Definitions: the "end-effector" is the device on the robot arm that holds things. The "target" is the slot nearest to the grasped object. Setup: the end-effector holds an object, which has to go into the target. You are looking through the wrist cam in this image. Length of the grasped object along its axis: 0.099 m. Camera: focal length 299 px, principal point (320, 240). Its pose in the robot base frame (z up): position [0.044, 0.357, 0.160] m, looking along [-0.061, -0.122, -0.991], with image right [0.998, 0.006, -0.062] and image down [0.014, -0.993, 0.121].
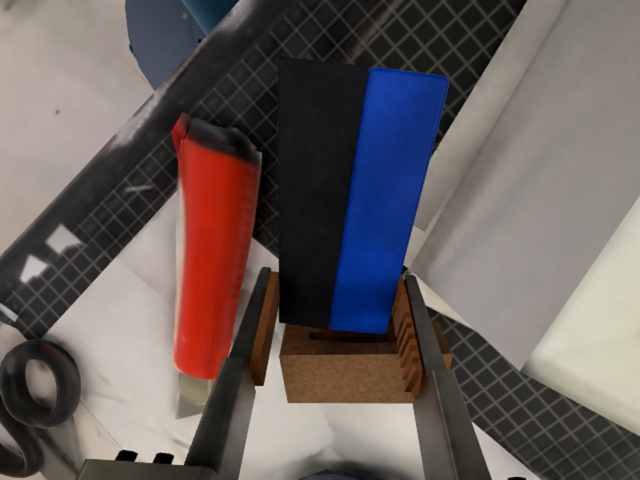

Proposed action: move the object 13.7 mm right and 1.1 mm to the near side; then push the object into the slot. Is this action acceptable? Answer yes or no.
No. Swing the object's back end 8.8° left, pivoting on its leading end. Then make that move, and guide it straight in.
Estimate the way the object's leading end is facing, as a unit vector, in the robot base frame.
[-0.10, -0.92, -0.37]
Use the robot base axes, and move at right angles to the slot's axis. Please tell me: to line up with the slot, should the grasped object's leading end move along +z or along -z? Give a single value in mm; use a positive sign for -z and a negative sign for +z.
-1.3
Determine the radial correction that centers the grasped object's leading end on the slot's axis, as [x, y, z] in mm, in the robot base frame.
[13.7, 0.2, 1.3]
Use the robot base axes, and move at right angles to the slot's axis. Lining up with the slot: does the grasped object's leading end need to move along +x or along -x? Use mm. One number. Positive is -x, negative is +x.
-13.7
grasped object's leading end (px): (331, 327)
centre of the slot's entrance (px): (363, 336)
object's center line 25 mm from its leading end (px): (337, 281)
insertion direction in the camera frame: [0.07, 0.88, 0.48]
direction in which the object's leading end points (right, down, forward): [-0.09, 0.87, 0.49]
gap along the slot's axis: 4.7 mm
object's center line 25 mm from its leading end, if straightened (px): (328, 280)
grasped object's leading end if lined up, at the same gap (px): (363, 328)
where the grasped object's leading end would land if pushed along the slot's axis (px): (331, 335)
